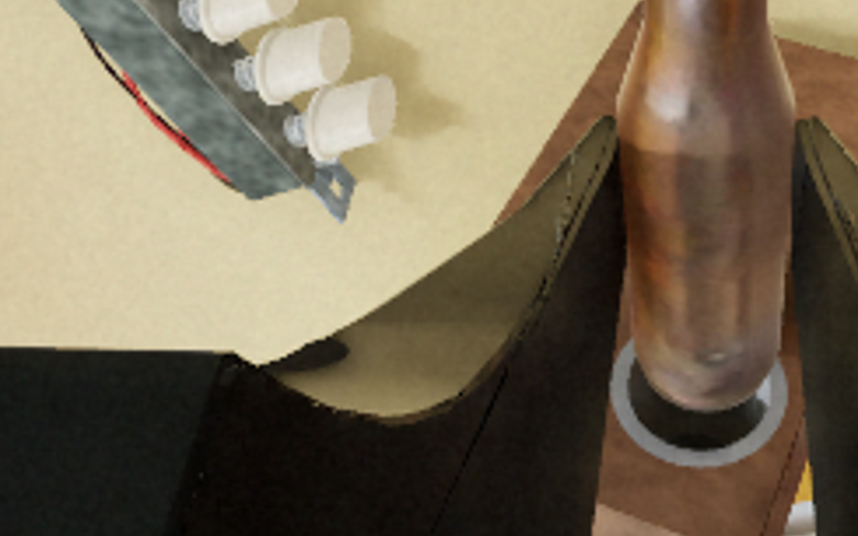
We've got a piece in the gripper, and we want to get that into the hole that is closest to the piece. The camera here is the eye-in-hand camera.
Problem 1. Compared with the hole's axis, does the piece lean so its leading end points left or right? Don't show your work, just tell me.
right
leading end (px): (706, 361)
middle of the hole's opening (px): (699, 386)
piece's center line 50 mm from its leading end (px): (706, 110)
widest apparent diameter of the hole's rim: 143 px
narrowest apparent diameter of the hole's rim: 124 px
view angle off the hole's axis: 33°
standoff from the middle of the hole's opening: 9.7 mm
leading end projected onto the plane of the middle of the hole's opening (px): (703, 398)
